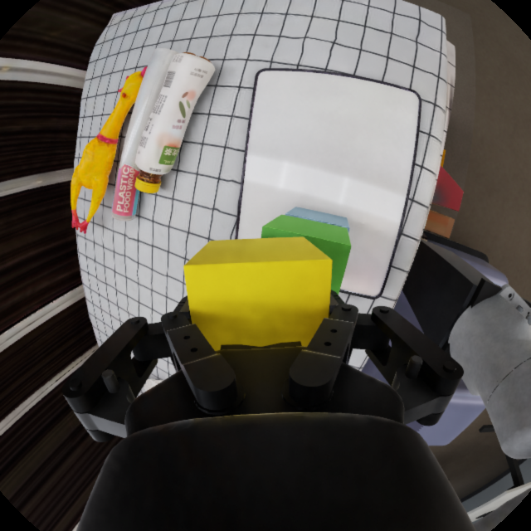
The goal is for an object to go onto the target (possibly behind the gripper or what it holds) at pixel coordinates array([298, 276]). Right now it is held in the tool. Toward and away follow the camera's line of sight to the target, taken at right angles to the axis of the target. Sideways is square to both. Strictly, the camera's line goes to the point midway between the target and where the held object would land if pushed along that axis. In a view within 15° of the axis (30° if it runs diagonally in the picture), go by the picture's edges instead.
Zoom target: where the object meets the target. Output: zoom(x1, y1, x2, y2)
zoom(220, 130, 460, 370)
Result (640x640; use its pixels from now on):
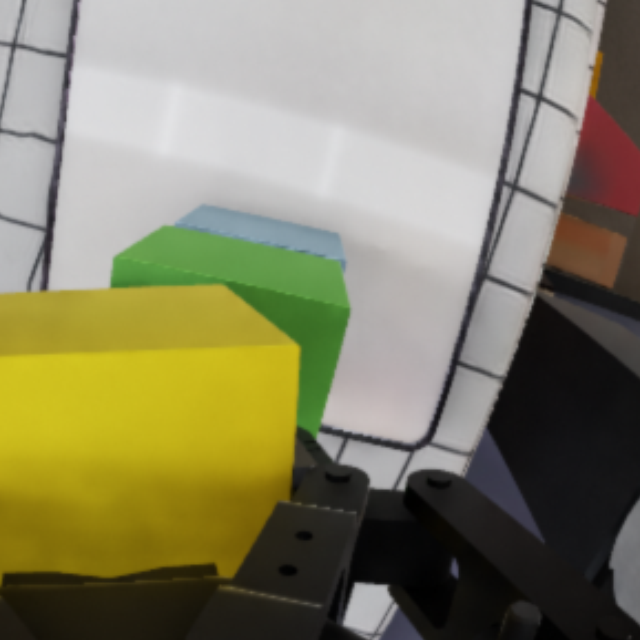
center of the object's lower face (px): (103, 408)
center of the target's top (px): (209, 390)
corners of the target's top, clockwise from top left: (111, 255), (353, 306), (295, 512), (86, 460)
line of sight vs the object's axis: 19.7 degrees
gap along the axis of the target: 17.3 mm
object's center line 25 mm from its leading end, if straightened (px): (74, 446)
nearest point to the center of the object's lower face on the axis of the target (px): (200, 413)
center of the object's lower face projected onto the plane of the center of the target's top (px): (119, 386)
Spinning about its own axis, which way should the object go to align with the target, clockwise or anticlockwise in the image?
It should go clockwise.
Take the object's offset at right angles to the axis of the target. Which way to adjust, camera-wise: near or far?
Near.
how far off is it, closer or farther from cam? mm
farther, 13.9 mm
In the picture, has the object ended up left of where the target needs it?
Yes
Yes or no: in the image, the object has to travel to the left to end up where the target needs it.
No
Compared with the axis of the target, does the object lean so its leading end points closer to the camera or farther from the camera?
farther
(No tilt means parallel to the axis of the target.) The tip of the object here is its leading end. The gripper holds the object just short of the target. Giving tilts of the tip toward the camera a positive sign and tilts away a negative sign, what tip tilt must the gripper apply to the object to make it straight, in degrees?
+12.6°
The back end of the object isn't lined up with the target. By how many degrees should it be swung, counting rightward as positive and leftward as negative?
-14.2°
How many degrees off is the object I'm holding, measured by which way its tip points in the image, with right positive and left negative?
-14.2°
